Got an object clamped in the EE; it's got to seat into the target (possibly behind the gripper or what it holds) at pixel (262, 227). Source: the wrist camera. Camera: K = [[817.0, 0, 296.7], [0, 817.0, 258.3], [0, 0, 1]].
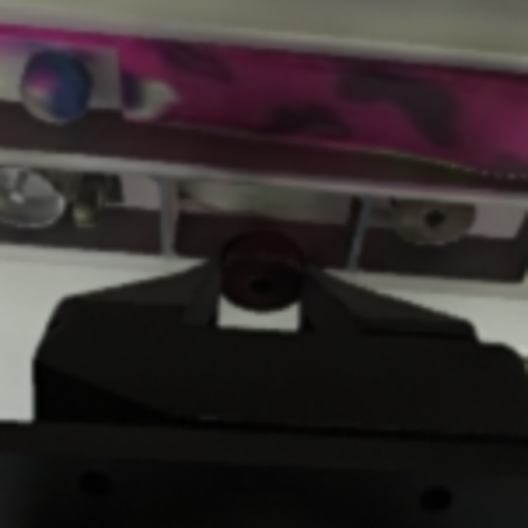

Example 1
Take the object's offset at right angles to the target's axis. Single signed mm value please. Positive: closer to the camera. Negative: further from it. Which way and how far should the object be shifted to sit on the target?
8
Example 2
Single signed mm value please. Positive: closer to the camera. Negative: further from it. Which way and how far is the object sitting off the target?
-8
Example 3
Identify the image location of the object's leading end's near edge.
(265, 229)
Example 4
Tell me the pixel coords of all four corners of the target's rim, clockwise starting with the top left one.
(166, 178), (365, 194), (346, 270), (170, 257)
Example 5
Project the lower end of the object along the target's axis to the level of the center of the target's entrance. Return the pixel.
(263, 247)
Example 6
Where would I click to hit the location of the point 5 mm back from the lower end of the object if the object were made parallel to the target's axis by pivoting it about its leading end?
(262, 276)
